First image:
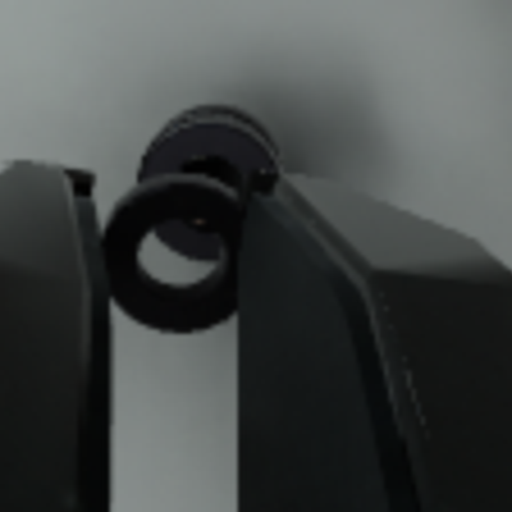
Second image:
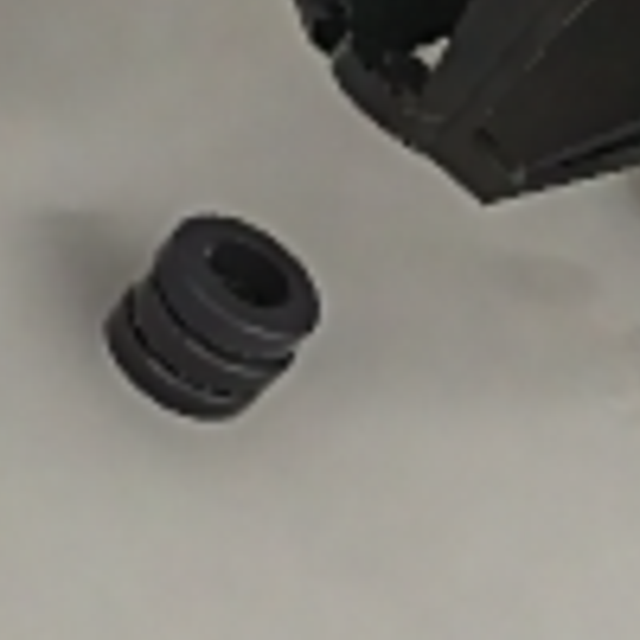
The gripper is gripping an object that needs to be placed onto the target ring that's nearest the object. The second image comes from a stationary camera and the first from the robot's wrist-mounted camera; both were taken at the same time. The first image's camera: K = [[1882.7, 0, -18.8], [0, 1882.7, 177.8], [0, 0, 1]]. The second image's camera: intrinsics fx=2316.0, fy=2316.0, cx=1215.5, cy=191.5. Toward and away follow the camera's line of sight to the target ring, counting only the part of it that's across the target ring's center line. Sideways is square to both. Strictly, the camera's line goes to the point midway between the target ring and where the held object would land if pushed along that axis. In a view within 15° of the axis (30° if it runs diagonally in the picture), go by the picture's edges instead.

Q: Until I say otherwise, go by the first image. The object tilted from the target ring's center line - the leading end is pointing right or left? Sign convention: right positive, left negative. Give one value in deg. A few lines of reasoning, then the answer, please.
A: Leading end at [179, 246]
10 mm back along its center line: [188, 317]
If it were straight, that would be at [156, 295]
The difference has a component of 38.4 px right
At about 18.77 px/mm, that's 38.4 / 18.77 = 2.0 mm
Its back end leans asin(2.0 / 10) = 12° that way, so its leading end points left
Final answer: -12
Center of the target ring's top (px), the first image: [210, 194]
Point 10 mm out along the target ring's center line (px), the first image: [192, 233]
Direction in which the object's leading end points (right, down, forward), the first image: [0.05, -0.35, 0.94]
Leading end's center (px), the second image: [398, 113]
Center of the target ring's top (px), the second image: [250, 273]
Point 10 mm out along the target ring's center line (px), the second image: [357, 158]
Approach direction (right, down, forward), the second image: [-0.71, 0.65, 0.26]
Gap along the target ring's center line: 14.0 mm
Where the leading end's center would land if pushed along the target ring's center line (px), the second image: [248, 275]
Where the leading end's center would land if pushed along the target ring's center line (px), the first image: [206, 190]
